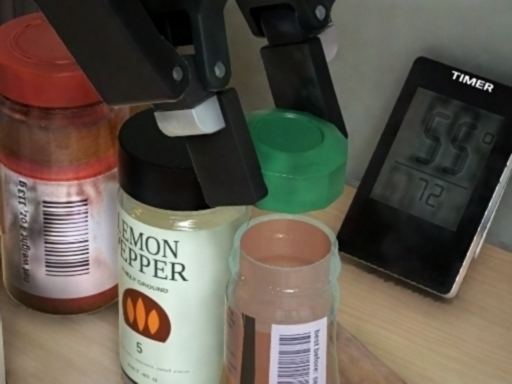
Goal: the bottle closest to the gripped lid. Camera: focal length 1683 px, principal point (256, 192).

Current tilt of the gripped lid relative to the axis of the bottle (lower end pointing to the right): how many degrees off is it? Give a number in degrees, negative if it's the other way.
-5
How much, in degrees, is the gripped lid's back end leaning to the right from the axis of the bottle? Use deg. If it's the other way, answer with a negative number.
5
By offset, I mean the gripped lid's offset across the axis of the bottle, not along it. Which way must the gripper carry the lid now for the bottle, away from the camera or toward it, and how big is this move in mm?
Away from the camera, 1.1 mm.
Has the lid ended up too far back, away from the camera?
No
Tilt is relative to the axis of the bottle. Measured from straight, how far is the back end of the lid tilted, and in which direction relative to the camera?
2°, toward the camera
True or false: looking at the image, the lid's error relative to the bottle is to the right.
False
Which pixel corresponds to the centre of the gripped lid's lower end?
(282, 177)
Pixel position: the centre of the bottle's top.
(285, 241)
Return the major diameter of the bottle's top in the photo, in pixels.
104 px
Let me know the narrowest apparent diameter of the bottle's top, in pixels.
57 px
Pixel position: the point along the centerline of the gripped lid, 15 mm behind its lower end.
(287, 138)
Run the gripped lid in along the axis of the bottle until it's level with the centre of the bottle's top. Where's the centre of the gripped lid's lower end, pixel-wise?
(279, 242)
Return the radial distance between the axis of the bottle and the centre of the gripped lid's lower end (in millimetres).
2.4 mm
